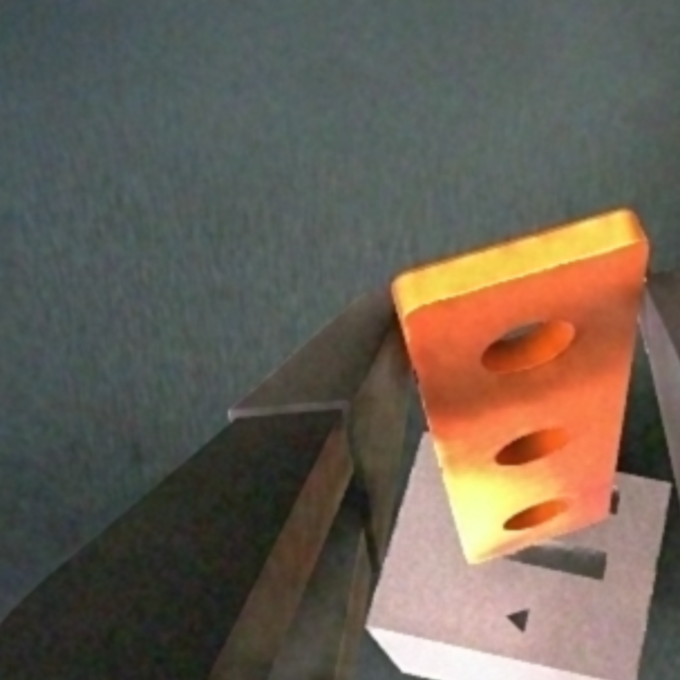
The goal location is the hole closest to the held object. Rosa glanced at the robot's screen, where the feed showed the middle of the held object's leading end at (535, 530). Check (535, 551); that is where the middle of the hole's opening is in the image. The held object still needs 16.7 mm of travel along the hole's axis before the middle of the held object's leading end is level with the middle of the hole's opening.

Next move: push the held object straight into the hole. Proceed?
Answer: Not yet. Twist the held object 32.2° clockwise, as seen from its tail end. Then guide it straight in.

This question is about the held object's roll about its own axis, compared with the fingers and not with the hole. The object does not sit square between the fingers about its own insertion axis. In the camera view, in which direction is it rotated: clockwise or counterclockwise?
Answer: Counterclockwise

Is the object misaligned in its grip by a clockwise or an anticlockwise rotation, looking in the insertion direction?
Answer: Anticlockwise
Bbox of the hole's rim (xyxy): [462, 522, 608, 580]
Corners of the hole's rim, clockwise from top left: (470, 522), (608, 552), (603, 580), (462, 550)
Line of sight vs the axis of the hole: 15.1°
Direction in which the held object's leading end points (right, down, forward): [-0.02, 0.48, 0.88]
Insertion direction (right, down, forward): [0.00, 0.47, 0.88]
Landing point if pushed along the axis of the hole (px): (537, 552)
